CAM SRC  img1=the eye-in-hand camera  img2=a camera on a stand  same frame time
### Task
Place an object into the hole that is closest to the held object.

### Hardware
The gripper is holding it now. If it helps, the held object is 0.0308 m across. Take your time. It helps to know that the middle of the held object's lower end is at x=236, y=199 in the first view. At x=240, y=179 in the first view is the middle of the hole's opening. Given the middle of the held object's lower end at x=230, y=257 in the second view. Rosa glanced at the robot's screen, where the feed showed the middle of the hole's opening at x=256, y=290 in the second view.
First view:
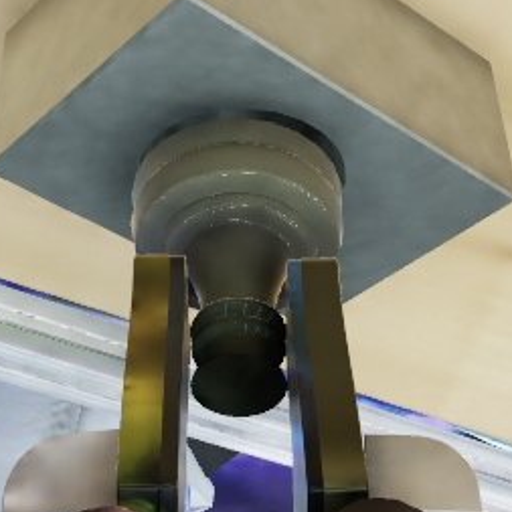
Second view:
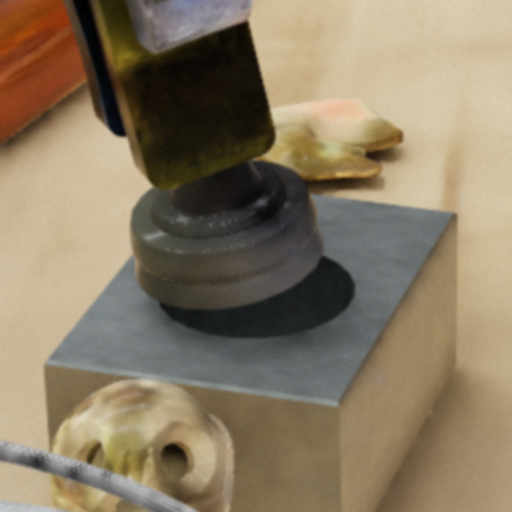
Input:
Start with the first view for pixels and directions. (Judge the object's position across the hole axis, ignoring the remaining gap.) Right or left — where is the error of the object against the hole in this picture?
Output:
Left

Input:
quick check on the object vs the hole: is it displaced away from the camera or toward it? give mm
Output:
toward the camera, 4.6 mm

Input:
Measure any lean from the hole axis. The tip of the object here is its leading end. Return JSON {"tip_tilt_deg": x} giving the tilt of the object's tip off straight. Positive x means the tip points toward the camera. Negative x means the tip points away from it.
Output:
{"tip_tilt_deg": -9}

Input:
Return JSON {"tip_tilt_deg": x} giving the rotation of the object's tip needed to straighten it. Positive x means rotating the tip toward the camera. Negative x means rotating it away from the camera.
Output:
{"tip_tilt_deg": 9}
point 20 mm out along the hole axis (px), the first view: x=242, y=288
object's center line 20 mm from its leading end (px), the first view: x=238, y=300
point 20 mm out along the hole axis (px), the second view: x=252, y=181
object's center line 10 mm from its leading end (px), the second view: x=219, y=204
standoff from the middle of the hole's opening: 7.4 mm
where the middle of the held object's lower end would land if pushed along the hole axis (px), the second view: x=231, y=297
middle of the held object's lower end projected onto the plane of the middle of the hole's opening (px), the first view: x=235, y=160

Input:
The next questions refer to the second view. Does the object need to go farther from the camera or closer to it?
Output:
Farther from the camera, by 2.3 mm.

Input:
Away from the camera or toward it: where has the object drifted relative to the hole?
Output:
Toward it

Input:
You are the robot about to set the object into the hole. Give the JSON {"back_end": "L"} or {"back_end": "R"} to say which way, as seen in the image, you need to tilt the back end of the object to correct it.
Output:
{"back_end": "R"}

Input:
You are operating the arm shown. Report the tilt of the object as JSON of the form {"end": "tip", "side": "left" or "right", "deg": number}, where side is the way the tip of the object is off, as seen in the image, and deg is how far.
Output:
{"end": "tip", "side": "right", "deg": 8}

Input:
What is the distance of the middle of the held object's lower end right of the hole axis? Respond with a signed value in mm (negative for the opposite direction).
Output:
-4.1

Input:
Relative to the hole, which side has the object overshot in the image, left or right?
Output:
Left
